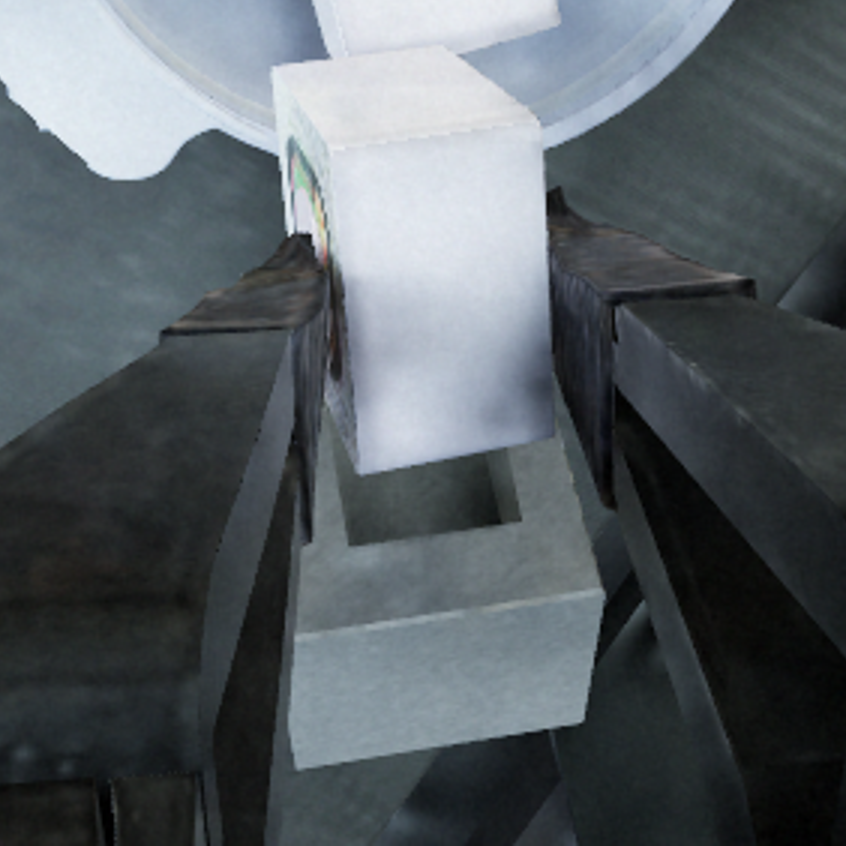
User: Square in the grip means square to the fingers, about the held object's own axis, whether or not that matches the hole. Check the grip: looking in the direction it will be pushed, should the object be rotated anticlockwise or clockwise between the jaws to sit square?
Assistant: It should be rotated clockwise between the jaws.
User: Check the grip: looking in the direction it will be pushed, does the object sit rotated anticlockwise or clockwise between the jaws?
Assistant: It sits rotated anticlockwise between the jaws.
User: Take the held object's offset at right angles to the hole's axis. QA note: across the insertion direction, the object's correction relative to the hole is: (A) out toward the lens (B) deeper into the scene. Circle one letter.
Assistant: B
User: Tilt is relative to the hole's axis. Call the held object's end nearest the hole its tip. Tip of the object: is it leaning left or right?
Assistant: Right.
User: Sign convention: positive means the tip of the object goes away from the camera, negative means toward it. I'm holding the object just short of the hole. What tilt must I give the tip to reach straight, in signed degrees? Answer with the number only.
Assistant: 27
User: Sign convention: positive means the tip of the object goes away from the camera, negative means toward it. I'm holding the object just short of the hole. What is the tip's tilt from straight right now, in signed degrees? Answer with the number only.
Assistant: -27
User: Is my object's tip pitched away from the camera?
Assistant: No.
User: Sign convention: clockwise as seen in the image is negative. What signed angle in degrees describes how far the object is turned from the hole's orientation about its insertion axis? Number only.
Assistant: 7
